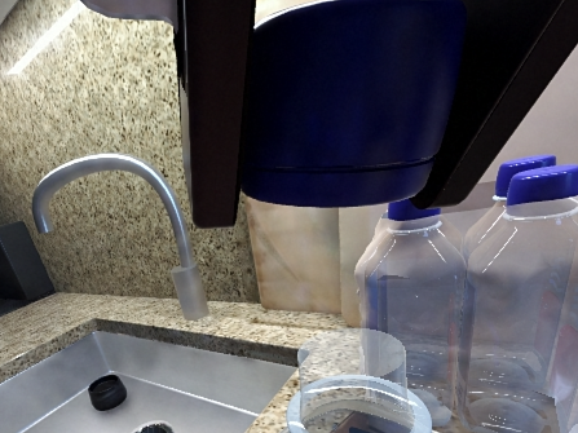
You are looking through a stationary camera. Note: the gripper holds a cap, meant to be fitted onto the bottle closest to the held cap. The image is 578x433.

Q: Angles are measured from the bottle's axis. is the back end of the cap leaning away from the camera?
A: no
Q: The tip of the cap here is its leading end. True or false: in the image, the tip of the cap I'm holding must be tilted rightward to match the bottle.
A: True
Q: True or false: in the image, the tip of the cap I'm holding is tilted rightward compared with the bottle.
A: False
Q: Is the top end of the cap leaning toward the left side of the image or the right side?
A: Right side
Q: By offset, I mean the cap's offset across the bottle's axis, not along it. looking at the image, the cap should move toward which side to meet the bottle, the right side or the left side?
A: the right side
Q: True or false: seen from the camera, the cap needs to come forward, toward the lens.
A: False
